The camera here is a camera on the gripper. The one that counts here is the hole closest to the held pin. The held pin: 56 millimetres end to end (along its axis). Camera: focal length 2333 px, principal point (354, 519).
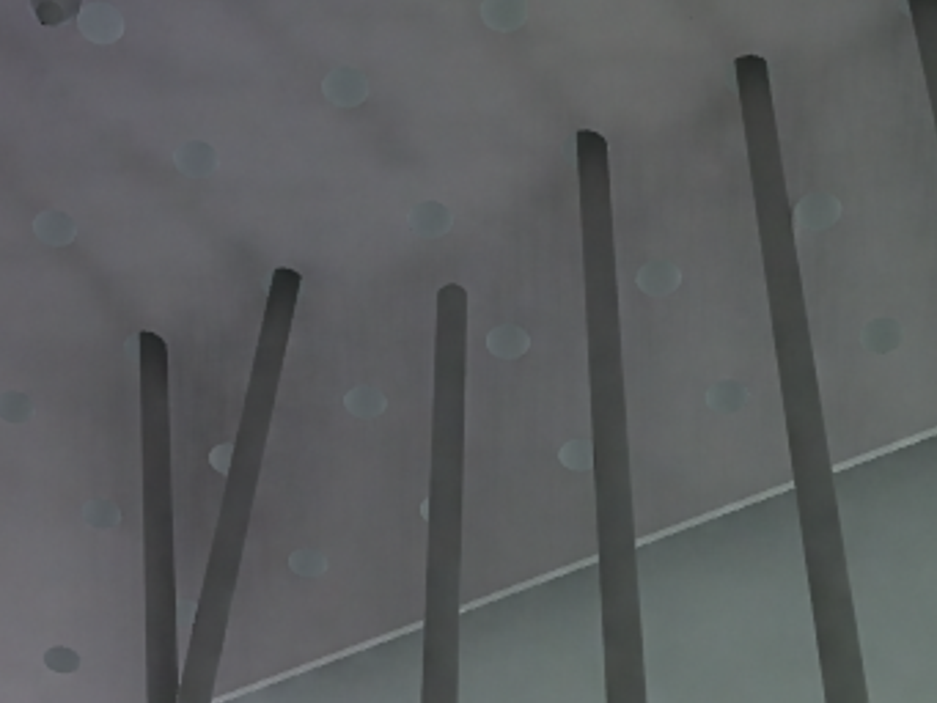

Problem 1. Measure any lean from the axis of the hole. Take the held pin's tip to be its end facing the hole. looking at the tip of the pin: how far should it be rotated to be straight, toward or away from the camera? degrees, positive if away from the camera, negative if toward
+2.8°
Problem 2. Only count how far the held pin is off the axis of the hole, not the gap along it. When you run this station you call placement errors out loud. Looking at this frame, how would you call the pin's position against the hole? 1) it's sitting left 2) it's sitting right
2
